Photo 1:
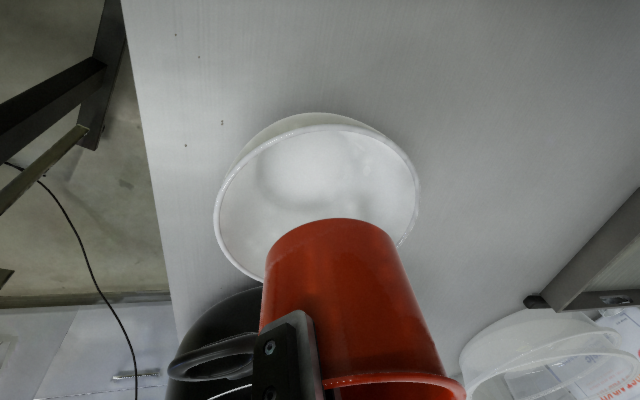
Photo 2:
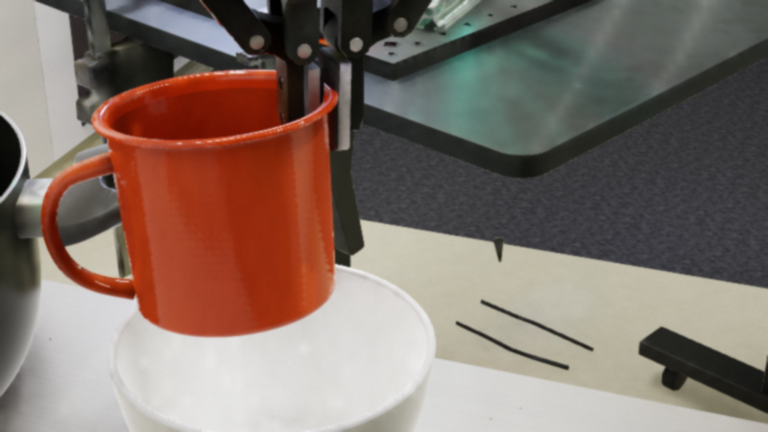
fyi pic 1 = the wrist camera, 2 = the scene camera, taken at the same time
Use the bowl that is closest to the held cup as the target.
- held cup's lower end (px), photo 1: (330,261)
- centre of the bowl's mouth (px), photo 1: (322,223)
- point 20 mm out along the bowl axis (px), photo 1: (329,246)
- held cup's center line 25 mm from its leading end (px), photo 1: (336,298)
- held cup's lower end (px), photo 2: (237,295)
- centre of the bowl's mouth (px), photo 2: (273,338)
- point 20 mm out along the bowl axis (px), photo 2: (271,296)
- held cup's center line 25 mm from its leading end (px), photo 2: (230,237)
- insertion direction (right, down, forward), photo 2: [0.00, 0.88, 0.47]
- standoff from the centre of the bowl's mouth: 19.7 mm
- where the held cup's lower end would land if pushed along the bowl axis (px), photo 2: (240,337)
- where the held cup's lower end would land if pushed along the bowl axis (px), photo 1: (324,238)
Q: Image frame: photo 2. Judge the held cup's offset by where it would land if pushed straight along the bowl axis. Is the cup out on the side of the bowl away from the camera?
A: Yes
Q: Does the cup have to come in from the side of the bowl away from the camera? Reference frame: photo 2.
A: Yes
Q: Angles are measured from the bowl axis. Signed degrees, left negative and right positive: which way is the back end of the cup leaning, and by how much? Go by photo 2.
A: -3°
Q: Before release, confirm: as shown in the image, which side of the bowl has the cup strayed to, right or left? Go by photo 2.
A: Left
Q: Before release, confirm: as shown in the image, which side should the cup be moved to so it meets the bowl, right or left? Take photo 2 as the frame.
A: Right
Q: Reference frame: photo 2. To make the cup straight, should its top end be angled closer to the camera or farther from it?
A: It should be angled closer to the camera.
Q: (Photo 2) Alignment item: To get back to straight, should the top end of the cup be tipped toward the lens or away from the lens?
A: The top end should be tipped 6° toward the lens.
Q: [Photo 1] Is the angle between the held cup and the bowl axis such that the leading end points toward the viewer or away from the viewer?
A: toward
